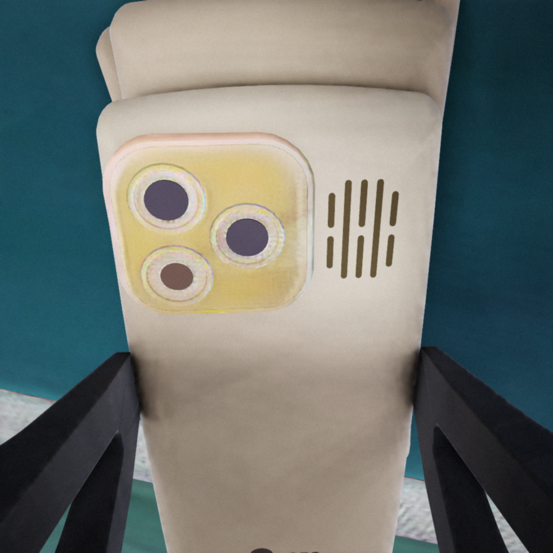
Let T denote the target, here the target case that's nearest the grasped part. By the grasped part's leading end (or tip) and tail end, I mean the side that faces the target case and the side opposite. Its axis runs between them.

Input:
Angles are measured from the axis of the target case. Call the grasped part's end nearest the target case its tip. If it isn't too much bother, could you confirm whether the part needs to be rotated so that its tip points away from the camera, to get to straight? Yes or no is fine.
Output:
No
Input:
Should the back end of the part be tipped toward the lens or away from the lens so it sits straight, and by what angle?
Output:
Away from the lens, 10°
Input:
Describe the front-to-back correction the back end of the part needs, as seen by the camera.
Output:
Leaning away from the camera
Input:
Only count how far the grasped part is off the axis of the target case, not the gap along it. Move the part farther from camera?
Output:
No
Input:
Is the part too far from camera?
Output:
Yes
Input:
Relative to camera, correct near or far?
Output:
Near
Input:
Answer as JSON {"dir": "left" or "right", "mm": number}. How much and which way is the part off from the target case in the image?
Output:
{"dir": "right", "mm": 1}
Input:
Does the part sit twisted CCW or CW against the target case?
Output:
It sits twisted 2° CW.
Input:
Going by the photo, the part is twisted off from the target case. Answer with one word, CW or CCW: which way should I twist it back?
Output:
CCW
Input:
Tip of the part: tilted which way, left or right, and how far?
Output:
8° to the left
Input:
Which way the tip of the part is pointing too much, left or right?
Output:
It points too much to the left.
